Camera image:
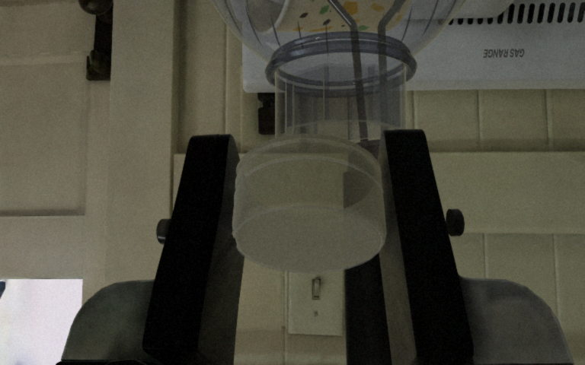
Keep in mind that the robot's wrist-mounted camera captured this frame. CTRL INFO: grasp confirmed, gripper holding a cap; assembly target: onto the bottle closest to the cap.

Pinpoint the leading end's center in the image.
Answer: (308, 181)
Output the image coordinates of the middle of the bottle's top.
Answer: (339, 131)
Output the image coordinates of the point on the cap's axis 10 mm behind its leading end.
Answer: (307, 228)
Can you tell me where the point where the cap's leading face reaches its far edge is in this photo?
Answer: (310, 217)
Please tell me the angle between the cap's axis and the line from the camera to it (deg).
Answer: 55
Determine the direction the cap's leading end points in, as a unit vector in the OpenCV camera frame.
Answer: [0.03, -0.82, 0.57]
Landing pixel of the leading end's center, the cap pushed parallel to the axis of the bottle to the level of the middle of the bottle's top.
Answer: (308, 132)
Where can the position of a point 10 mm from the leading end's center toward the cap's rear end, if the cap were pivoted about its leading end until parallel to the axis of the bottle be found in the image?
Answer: (308, 234)
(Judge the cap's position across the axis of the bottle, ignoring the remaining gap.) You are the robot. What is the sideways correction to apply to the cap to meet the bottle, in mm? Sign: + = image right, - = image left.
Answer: +6.0 mm
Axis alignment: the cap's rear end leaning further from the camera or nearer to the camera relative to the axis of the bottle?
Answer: nearer
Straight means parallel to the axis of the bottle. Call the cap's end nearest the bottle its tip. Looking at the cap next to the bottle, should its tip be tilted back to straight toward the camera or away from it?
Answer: Its tip should be tilted back toward the camera.
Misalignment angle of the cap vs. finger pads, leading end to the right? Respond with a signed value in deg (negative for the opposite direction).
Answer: 0
